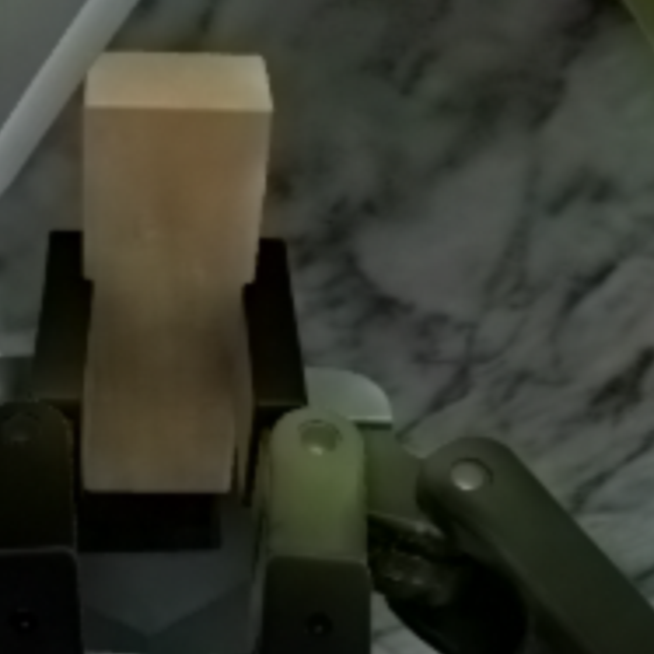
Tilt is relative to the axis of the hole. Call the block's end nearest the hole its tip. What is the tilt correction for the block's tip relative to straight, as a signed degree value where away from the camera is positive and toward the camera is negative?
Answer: +5°
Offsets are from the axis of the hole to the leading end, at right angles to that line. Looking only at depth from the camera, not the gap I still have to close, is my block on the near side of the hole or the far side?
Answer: It's on the far side.
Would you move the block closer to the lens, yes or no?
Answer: Yes
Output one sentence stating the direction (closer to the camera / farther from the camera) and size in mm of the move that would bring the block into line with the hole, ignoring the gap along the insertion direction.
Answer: Move it 3 mm closer to the camera.
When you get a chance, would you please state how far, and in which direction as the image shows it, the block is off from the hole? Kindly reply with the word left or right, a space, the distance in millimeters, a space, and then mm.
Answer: right 2 mm
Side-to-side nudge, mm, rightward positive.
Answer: -2 mm
